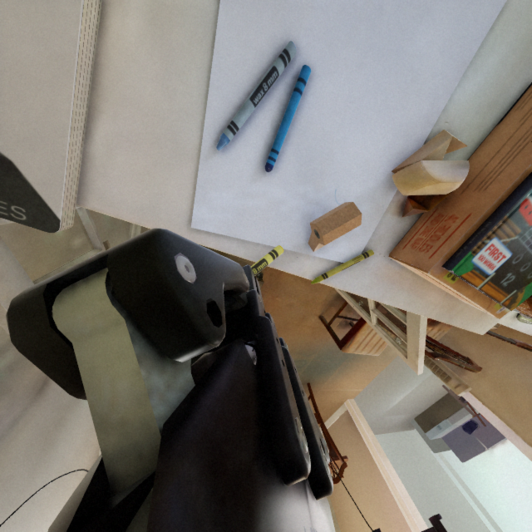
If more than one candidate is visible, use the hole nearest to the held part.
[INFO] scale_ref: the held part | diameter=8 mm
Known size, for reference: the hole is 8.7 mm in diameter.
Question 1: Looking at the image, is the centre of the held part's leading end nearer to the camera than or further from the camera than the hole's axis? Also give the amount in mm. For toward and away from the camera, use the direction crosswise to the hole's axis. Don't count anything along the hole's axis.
Unclear from this view: probably between 12.0 mm nearer and 2.0 mm further. A closer look or another angle would help.
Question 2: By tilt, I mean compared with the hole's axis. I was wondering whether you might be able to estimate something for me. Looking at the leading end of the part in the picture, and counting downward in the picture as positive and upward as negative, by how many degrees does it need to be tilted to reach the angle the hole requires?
+8°
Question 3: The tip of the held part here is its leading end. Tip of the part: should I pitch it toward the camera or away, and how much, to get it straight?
Toward, 27°
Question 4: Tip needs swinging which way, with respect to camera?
Toward the camera.
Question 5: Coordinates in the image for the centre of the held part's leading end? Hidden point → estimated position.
[280, 248]
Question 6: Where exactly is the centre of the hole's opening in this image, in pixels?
[316, 234]
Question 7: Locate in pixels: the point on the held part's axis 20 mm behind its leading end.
[264, 261]
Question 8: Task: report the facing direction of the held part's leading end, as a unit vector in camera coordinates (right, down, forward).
[0.71, -0.58, 0.39]
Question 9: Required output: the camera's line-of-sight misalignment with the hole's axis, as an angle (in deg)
74
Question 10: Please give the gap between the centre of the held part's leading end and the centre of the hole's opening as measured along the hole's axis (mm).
36.2
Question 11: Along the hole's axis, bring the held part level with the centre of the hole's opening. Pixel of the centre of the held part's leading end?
[316, 228]
